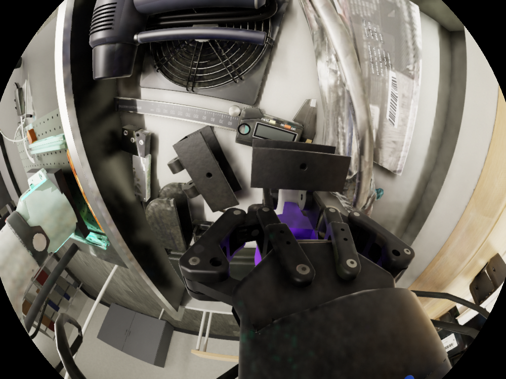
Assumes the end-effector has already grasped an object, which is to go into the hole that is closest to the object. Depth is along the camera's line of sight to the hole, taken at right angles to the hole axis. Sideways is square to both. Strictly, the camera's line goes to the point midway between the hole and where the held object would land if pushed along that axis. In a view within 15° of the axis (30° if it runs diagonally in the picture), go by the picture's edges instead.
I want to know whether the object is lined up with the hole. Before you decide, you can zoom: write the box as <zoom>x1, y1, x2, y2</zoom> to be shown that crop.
<zoom>170, 120, 350, 300</zoom>
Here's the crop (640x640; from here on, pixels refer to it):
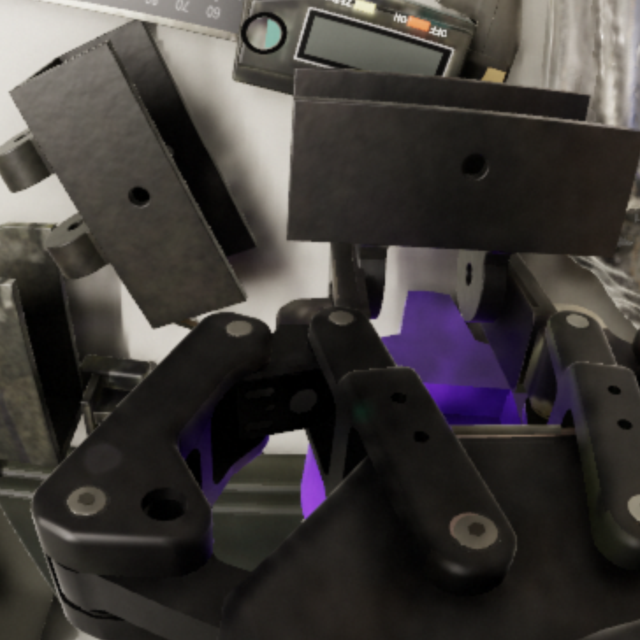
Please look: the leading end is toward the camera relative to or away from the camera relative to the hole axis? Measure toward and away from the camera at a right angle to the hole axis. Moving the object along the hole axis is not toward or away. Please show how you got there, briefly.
Leading end at (417, 313), hole at (455, 417)
Gap along the axis ≈ 22.5 mm
Pushed straight in, it lands at (400, 377)
Its miss has a component of 23.0 px away from the camera
Scale that way ≈ 2.46 px/mm
Offset = 23.0 / 2.46 = 9.3 mm
Final answer: away
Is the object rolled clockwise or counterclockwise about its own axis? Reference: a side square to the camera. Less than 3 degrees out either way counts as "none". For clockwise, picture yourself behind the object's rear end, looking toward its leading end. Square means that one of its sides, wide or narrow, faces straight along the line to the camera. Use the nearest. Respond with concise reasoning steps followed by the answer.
Across its leading end, its midline runs from (348, 310) to (484, 315)
Square to the camera, that would run from (349, 301) to (486, 324)
So it's rolled about 14° counterclockwise
Final answer: counterclockwise
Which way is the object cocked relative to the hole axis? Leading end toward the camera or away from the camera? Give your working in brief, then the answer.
Leading end at (417, 313)
50 mm back along its center line: (447, 125)
If it were straight, that would be at (461, 132)
The difference has a component of 4.1 px away from the camera
At about 1.46 px/mm, that's 4.1 / 1.46 = 2.8 mm
Its rear end leans asin(2.8 / 50) = 3° that way, so its leading end points toward the camera
Final answer: toward
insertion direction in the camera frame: [-0.10, 0.85, 0.52]
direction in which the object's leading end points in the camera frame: [-0.06, 0.89, 0.45]
